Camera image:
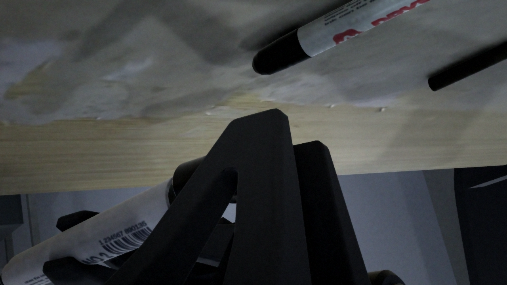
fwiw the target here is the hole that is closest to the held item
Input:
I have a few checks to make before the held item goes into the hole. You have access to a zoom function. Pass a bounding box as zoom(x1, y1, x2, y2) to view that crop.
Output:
zoom(110, 140, 240, 270)
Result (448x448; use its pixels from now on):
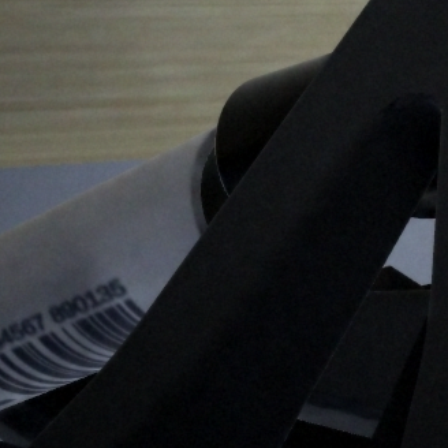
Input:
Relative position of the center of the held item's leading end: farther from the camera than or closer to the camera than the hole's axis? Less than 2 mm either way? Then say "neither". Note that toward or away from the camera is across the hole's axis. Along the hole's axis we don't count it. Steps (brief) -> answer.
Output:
Leading end at (273,157), hole at (268,204)
Gap along the axis ≈ 6.5 mm
Pushed straight in, it lands at (220,182)
Its miss has a component of 34.1 px closer to the camera
Scale that way ≈ 10.25 px/mm
Offset = 34.1 / 10.25 = 3.3 mm
So: closer
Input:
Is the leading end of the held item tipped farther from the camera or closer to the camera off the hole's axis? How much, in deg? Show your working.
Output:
If it were straight, the held item would be seen about 42° from end-on
It's seen about 43° from end-on
Its back end leans 43 - 42 = 1° farther from the camera, so its leading end points closer to the camera
So: 1 degree closer
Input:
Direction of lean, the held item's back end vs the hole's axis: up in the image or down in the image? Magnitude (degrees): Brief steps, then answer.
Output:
Leading end at (273,157)
10 mm back along its center line: (369,130)
If it were straight, that would be at (362,115)
The difference has a component of 16.1 px down in the image
At about 14.52 px/mm, that's 16.1 / 14.52 = 1.1 mm
Its back end leans asin(1.1 / 10) = 6° that way, so its leading end points up in the image
So: 6 degrees down
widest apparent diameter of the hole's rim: 161 px
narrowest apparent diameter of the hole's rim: 121 px
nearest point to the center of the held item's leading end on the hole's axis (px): (321,180)
